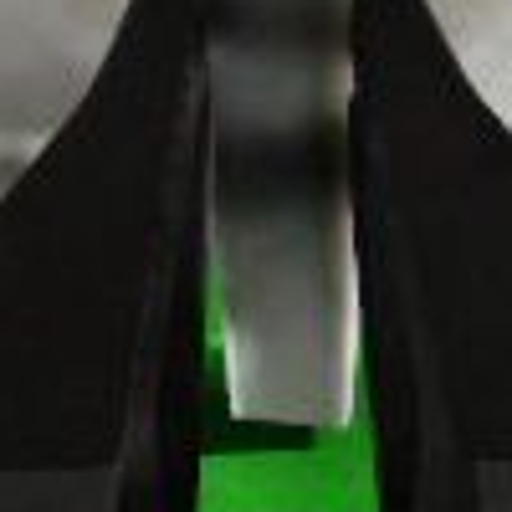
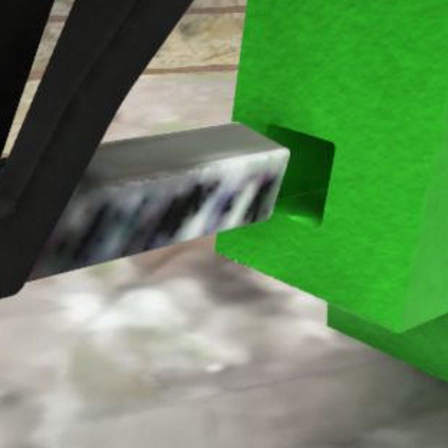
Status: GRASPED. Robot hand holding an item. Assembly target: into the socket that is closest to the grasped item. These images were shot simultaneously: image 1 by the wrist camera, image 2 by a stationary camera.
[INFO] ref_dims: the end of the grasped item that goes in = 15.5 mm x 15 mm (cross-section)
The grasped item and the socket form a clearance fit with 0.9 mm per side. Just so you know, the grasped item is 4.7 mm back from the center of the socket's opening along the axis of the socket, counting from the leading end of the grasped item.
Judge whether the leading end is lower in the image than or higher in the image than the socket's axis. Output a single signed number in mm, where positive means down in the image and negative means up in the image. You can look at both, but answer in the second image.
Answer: -3
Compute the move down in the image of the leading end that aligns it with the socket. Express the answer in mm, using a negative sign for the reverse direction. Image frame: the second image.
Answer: 3
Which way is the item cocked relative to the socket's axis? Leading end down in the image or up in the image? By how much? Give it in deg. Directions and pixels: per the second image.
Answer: 1° up
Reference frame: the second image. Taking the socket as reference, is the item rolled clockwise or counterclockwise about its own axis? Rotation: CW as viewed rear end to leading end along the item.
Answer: Clockwise
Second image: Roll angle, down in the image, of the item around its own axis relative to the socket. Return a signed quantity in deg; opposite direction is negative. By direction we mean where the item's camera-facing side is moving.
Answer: 9
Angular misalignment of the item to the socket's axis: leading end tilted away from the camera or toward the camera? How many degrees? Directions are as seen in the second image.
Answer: 0°
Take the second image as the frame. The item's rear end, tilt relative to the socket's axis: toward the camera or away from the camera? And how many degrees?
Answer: 0°
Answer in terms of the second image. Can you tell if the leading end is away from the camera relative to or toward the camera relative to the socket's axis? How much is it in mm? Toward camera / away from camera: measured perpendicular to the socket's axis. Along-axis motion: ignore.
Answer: 5 mm away
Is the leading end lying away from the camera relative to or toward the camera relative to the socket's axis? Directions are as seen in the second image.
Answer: Away
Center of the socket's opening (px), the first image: x=252, y=391
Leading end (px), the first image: x=296, y=373
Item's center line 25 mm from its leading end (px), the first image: x=293, y=266
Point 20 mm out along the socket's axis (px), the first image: x=246, y=312
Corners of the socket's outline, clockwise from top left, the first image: x=186, y=336, x=313, y=329, x=320, y=449, x=188, y=456
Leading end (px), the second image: x=256, y=170
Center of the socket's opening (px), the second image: x=294, y=175
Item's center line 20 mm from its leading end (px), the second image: x=184, y=185
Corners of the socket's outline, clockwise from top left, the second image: x=267, y=122, x=336, y=143, x=321, y=230, x=255, y=205
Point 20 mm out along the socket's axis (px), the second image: x=224, y=190
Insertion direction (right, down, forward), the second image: [0.74, -0.21, 0.63]
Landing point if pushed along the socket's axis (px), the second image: x=271, y=166
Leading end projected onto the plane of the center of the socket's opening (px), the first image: x=296, y=390
